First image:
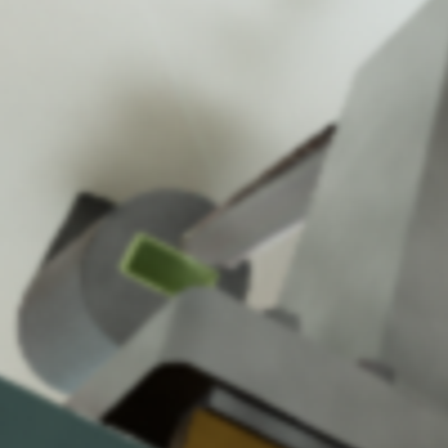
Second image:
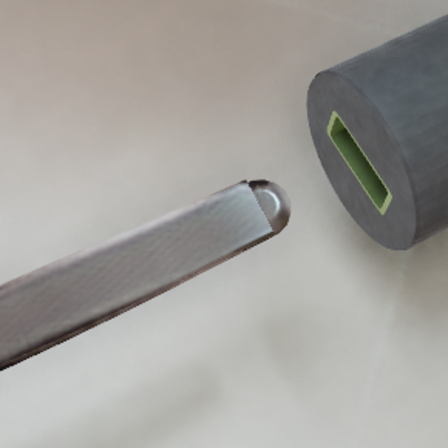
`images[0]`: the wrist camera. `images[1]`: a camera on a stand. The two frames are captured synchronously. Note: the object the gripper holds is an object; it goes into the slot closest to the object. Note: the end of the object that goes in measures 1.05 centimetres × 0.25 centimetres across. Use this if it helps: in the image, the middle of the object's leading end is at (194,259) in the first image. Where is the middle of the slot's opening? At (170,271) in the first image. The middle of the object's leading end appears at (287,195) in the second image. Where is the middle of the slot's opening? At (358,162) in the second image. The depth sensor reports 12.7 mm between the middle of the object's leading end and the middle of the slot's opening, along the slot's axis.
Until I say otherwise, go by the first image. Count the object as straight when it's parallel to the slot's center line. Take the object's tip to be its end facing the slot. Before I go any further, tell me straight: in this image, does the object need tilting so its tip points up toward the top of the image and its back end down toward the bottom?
Yes
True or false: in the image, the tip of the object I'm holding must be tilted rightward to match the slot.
True
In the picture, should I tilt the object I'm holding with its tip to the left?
No
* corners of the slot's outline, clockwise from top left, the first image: (142,236), (214,272), (198,307), (123,270)
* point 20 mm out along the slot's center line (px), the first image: (210,246)
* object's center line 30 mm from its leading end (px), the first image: (282,198)
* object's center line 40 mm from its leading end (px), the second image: (39,313)
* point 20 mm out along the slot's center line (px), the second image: (245,218)
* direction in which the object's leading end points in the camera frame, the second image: [0.90, -0.41, 0.17]
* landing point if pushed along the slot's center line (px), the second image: (358,160)
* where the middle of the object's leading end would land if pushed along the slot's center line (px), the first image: (169,274)
